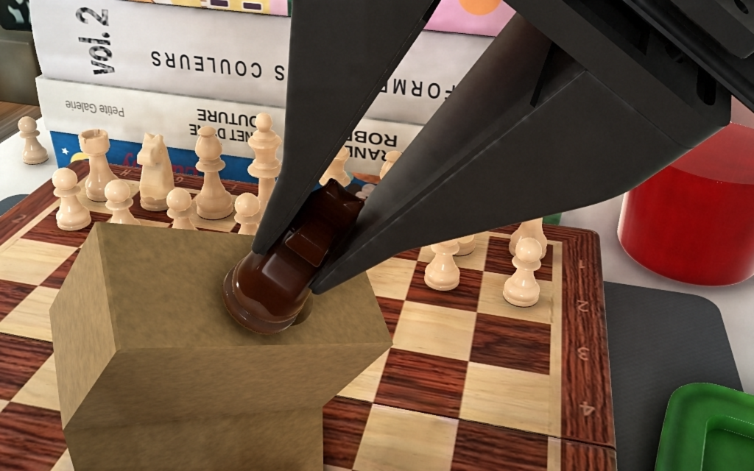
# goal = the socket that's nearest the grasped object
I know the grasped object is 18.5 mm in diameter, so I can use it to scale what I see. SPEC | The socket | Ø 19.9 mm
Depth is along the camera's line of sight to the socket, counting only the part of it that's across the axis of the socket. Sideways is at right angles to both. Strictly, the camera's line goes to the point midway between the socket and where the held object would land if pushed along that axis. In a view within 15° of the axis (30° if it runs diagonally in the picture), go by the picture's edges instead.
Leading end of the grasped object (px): [258, 299]
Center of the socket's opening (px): [276, 290]
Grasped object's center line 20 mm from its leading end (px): [300, 249]
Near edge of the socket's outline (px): [256, 314]
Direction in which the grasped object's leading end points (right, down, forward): [-0.55, 0.58, 0.60]
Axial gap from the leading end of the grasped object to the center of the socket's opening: 2.5 mm
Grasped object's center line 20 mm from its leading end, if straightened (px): [301, 249]
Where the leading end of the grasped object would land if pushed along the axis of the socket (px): [253, 305]
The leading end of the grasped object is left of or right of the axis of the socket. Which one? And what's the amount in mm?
1.8 mm left
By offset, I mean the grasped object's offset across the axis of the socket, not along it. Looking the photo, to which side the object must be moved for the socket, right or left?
Right
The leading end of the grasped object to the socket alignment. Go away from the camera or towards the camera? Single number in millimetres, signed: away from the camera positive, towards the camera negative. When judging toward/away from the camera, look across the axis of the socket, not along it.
+8.5
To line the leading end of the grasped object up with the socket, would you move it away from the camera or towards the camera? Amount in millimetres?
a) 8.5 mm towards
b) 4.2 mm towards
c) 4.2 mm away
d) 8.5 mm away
d
